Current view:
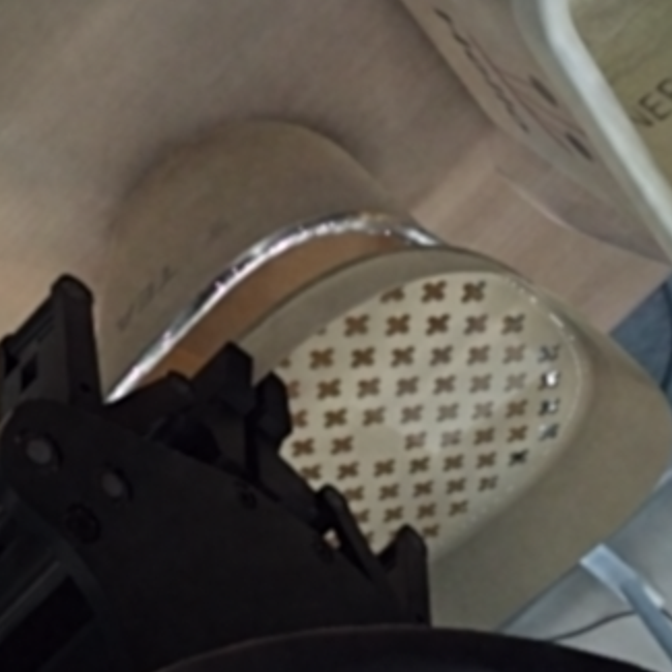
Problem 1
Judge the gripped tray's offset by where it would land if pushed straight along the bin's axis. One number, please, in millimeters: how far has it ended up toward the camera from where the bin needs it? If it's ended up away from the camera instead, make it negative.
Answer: +17.0 mm

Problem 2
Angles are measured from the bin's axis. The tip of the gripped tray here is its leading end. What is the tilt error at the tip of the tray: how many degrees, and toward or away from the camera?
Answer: 4.6° toward the camera

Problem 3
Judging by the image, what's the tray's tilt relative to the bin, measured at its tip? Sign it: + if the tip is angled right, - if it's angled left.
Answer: 2.5°

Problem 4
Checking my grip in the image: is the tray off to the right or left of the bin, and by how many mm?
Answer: Right, 13.1 mm

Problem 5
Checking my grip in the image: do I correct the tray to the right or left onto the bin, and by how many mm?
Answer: Left, 13.1 mm
